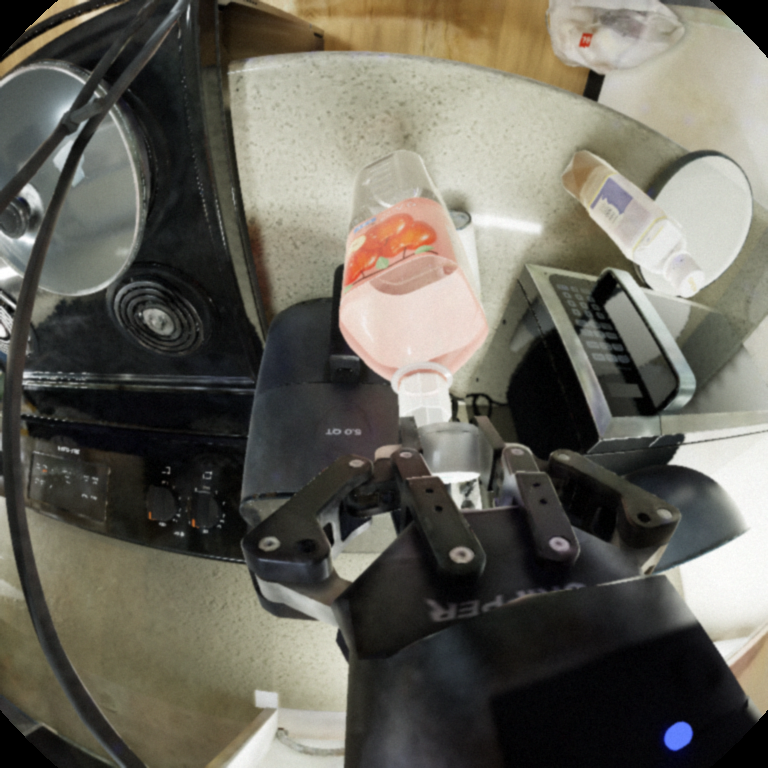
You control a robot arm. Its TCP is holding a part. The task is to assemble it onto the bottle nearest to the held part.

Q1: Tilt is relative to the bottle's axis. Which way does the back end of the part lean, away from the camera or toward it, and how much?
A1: Away from the camera, 10.3 degrees.
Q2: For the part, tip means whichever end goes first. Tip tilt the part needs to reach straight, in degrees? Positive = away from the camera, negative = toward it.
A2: +10.3°
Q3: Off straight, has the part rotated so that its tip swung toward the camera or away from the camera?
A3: Toward the camera
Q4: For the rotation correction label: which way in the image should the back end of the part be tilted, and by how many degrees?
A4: Right, 2.9°
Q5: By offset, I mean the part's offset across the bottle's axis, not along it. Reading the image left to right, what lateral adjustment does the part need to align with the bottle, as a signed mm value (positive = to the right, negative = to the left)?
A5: -9.1 mm
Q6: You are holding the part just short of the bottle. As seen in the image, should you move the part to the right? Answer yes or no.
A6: No
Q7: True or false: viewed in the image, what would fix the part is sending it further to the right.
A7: False
